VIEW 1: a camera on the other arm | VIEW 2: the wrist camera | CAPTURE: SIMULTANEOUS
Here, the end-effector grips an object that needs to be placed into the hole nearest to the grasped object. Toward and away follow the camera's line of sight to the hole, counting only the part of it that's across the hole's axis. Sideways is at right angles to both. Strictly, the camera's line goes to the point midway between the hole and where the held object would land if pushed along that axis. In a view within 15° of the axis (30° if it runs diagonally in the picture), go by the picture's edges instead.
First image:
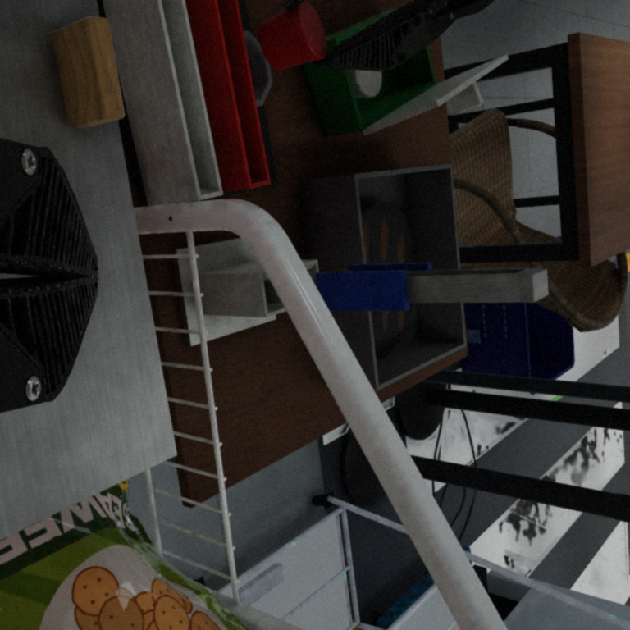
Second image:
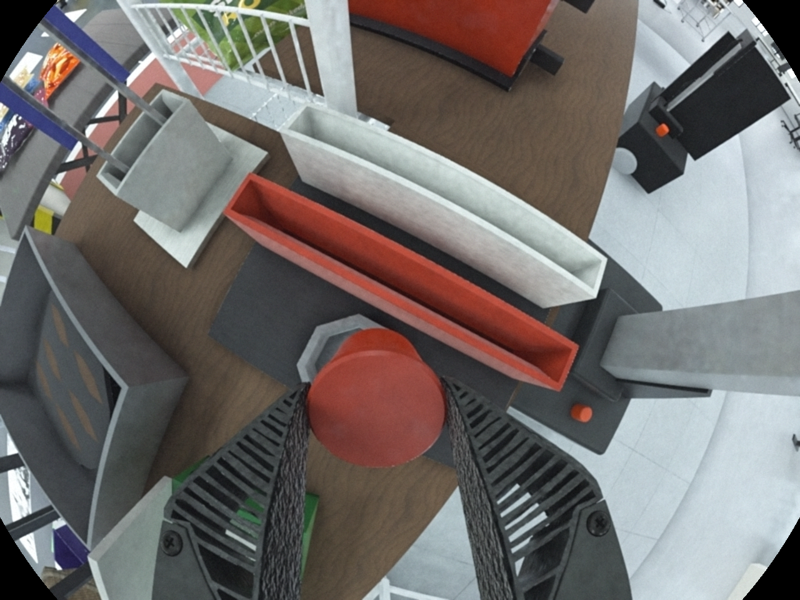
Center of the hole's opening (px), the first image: (245, 69)
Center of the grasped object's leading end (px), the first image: (270, 47)
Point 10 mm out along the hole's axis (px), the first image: (255, 66)
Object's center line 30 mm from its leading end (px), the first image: (308, 31)
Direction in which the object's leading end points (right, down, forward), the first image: [-0.87, 0.20, 0.45]
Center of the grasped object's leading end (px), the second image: (376, 368)
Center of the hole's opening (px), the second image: (353, 371)
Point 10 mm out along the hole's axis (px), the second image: (351, 374)
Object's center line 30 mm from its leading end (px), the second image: (376, 410)
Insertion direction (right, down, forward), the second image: [-0.07, 0.11, 0.99]
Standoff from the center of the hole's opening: 37.7 mm
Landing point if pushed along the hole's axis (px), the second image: (377, 360)
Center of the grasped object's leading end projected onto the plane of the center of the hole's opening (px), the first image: (233, 58)
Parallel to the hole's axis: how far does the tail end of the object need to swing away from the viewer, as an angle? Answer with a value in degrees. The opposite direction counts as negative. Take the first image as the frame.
-17.5
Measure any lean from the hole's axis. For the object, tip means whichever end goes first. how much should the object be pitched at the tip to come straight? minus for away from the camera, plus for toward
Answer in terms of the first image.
-17.5°
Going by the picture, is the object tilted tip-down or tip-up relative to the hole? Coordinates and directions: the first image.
tip-down
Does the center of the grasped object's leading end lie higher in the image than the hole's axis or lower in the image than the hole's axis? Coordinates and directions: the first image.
Higher
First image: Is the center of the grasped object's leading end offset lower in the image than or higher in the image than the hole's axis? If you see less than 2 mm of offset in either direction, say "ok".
Higher
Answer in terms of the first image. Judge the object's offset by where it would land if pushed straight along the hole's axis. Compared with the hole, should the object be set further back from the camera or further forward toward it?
Further back
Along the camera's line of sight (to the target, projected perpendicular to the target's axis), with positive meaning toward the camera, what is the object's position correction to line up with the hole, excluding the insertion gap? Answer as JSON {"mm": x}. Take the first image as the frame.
{"mm": -9.4}
